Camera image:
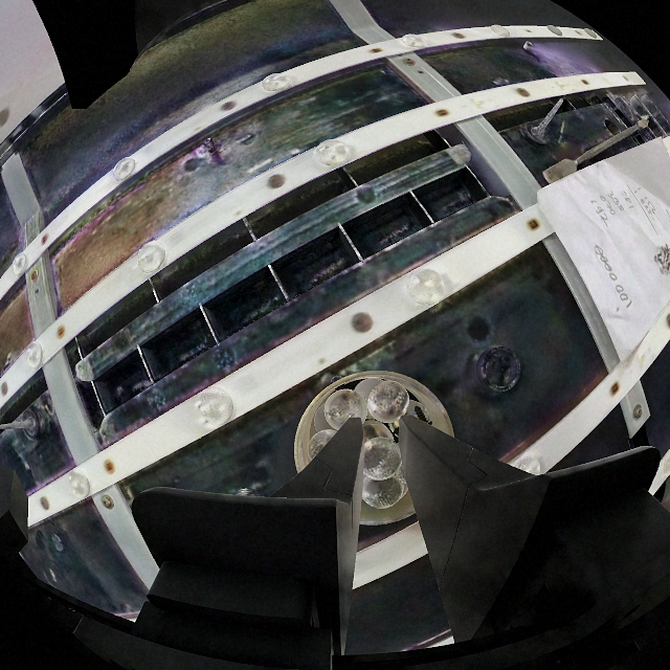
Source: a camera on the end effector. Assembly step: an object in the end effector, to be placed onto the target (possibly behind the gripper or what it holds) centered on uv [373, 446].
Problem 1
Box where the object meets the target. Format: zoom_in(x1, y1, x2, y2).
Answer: zoom_in(330, 400, 440, 510)
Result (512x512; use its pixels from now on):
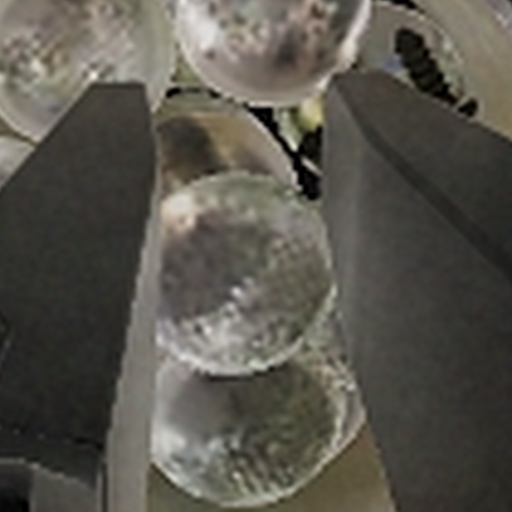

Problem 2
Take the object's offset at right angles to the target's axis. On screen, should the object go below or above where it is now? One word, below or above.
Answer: above

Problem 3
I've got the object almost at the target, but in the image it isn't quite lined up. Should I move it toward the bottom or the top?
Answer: top

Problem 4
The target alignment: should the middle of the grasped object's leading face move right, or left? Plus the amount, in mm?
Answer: left, 1.7 mm

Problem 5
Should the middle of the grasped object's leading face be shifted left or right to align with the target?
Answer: left
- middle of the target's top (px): (205, 217)
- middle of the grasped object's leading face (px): (232, 272)
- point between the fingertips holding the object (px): (222, 144)
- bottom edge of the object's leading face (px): (230, 371)
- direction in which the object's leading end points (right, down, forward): [0.01, 0.12, 0.99]
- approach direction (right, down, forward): [0.03, 0.12, 0.99]
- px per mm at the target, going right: 13.0
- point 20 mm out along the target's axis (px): (232, 283)

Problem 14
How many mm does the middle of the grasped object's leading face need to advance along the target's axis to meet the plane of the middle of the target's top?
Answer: Can't tell exactly when looking along the axis: roughly 0 to 9 mm. A side view would settle it.
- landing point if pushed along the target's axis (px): (226, 258)
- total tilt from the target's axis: 0.8°
